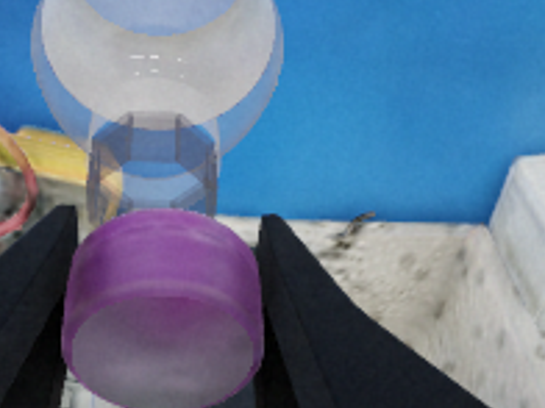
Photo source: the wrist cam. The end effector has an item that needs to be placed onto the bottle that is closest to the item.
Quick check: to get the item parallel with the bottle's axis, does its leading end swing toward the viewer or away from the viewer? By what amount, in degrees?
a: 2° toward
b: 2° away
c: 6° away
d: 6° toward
d

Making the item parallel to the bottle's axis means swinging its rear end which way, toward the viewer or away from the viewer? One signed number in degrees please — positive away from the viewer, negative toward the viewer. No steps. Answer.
+6

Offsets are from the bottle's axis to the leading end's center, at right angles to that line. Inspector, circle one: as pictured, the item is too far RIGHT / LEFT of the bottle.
Right

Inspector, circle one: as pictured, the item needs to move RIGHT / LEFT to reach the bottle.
Left

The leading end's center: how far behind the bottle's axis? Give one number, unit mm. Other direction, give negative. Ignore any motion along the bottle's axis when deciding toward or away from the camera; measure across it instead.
+0.3

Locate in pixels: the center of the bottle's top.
(151, 206)

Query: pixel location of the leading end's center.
(164, 280)

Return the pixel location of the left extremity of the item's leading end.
(70, 276)

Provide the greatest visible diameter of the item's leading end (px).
188 px

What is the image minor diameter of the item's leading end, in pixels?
135 px

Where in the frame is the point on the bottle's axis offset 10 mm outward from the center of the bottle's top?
(150, 245)

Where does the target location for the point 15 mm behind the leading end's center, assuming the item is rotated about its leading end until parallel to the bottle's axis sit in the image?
(163, 355)

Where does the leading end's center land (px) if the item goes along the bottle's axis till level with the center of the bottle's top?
(164, 207)

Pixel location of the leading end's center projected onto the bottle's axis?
(149, 278)
